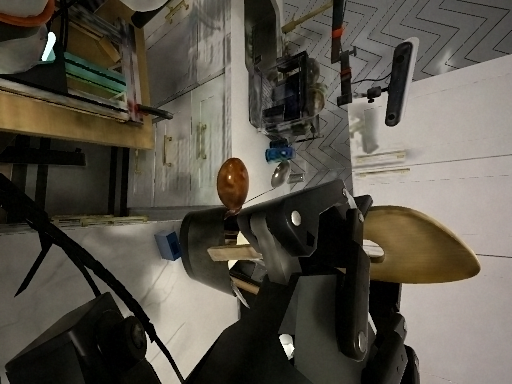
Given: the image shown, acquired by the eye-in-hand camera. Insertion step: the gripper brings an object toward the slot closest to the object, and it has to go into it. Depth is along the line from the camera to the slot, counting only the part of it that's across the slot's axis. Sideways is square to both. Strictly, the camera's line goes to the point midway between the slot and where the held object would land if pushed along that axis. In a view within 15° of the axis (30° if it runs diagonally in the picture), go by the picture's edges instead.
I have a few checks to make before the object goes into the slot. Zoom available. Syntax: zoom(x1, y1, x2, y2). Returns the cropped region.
zoom(140, 210, 250, 320)
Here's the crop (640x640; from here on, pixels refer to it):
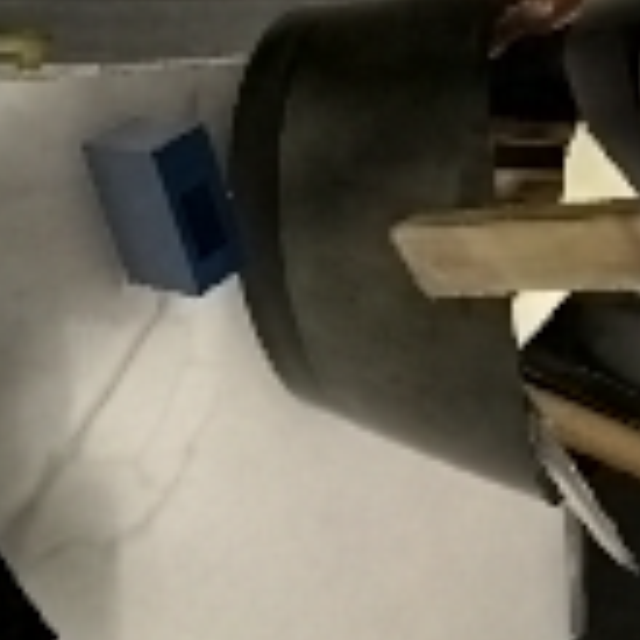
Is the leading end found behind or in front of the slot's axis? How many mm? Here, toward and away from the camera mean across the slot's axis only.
Unclear from this view: somewhere between 3 mm in front and 7 mm behind. A closer look or another angle would help.
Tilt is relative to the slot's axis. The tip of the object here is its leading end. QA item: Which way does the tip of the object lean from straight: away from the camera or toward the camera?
The tip leans 21.5° away from the camera.
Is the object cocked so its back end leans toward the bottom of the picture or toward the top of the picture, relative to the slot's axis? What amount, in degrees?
up, 5.7 degrees
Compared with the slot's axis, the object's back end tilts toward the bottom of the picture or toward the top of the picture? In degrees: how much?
up, 5.7 degrees
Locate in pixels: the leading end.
(417, 255)
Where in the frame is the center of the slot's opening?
(203, 220)
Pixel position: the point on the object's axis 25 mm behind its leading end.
(455, 252)
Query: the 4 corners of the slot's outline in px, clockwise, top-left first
(179, 195), (206, 178), (227, 244), (201, 262)
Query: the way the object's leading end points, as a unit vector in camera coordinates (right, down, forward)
[-0.64, 0.29, 0.71]
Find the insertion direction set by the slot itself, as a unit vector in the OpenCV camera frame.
[-0.86, 0.06, 0.50]
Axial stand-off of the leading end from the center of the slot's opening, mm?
Hard to tell from this far: about 90 to 133 mm. A closer look would help.
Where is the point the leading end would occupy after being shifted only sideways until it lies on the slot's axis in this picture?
(416, 254)
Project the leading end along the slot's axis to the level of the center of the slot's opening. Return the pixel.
(204, 220)
